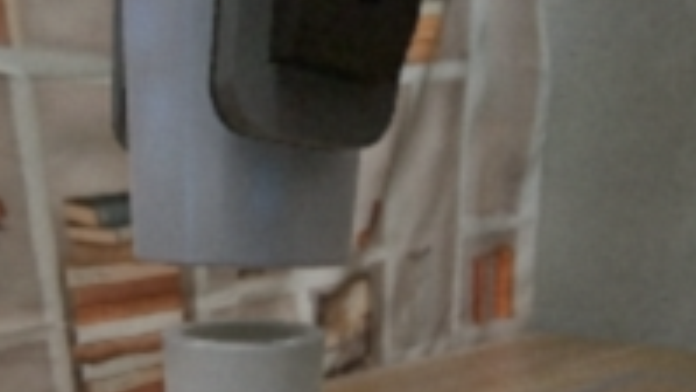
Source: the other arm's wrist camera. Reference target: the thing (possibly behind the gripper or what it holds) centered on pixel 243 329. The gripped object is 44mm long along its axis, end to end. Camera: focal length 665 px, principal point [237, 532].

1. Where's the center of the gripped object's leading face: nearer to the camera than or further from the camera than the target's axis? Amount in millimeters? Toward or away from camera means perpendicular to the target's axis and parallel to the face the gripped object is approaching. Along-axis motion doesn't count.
Can't tell exactly from this view: probably between 7 mm nearer and 8 mm further. I'd look again from closer, or from another side.
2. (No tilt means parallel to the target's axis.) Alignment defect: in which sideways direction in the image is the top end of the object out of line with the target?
Right
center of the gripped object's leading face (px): [242, 260]
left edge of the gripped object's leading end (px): [134, 258]
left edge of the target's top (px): [161, 330]
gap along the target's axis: 11 mm
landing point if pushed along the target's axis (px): [242, 329]
